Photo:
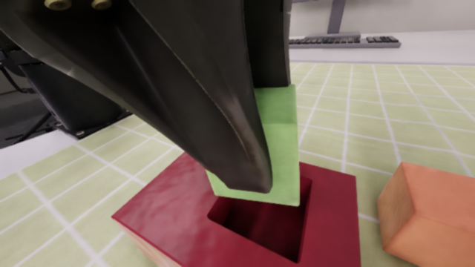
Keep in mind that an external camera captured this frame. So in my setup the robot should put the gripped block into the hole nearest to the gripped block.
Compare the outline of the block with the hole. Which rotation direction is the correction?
Clockwise

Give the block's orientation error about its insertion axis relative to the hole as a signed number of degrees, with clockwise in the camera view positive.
-12°

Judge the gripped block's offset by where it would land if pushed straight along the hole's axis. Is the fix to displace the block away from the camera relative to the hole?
No

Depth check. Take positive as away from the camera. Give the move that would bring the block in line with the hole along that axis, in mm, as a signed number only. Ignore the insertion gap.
-10

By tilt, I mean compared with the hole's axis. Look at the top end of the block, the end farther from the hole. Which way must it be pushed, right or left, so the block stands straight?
Right

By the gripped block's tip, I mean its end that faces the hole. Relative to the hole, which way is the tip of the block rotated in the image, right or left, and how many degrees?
Right, 5 degrees

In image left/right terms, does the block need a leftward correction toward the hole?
No

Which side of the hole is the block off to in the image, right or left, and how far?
Left, 2 mm

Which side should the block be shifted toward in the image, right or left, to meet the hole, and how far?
Right, 2 mm
